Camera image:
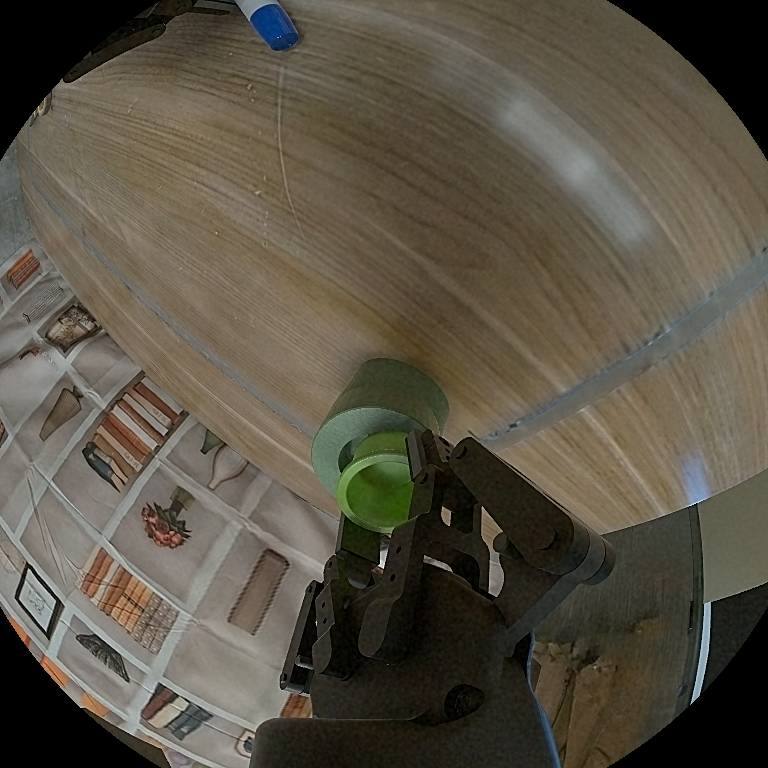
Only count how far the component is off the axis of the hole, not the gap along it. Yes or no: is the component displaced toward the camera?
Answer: Yes

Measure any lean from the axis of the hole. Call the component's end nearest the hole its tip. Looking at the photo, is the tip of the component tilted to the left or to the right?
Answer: To the left.

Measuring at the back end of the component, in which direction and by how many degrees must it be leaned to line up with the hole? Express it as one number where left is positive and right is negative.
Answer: +4°

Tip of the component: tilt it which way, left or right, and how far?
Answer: 4° to the right

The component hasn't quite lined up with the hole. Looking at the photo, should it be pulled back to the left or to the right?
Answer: It should be pulled back to the left.

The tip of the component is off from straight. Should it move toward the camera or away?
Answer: toward
